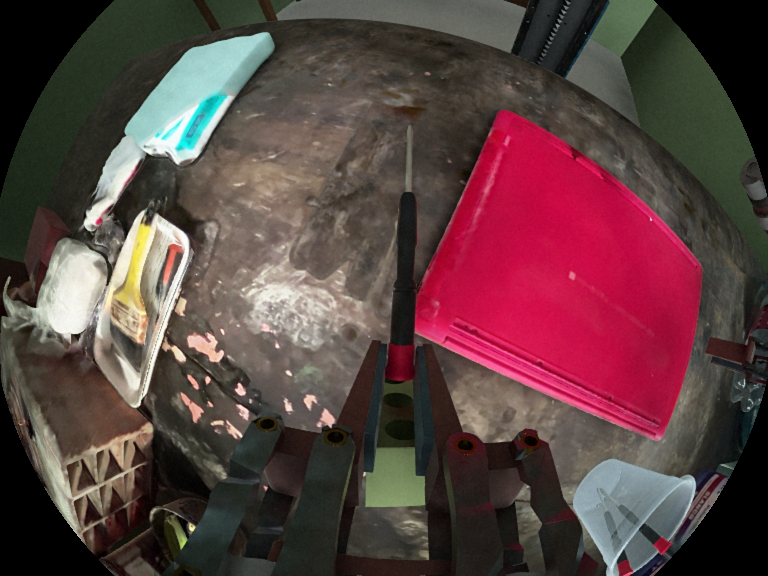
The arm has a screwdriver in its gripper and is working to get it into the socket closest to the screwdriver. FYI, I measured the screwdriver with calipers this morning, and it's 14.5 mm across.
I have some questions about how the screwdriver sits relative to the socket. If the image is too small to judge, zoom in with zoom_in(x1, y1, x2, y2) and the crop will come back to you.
zoom_in(270, 250, 490, 470)
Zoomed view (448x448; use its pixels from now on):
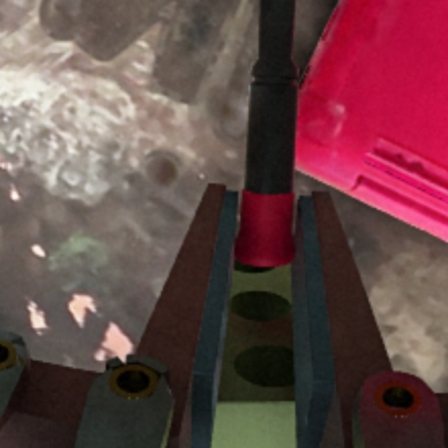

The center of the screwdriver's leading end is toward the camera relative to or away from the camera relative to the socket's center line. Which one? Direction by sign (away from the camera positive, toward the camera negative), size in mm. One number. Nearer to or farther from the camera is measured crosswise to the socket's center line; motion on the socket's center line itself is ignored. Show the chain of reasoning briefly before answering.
Leading end at [264, 257], socket at [259, 305]
Gap along the axis ≈ 17.2 mm
Pushed straight in, it lands at [259, 320]
Its miss has a component of 15.7 px toward the camera
Scale that way ≈ 2.04 px/mm
Offset = 15.7 / 2.04 = 7.7 mm
Answer: -7.7

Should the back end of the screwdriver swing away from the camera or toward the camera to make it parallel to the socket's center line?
toward

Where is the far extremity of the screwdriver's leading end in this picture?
[265, 247]

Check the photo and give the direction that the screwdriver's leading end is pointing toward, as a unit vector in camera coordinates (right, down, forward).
[-0.05, 1.00, 0.00]

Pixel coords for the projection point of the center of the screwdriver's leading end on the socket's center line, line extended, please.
[264, 243]
